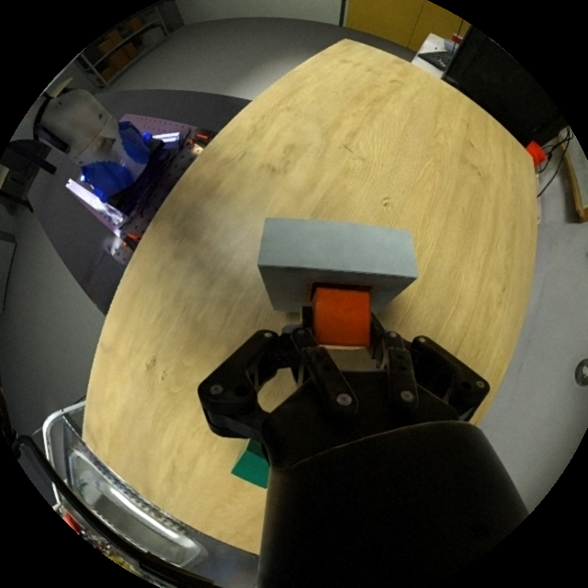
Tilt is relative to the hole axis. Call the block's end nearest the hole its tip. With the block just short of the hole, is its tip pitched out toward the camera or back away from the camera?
Out toward the camera
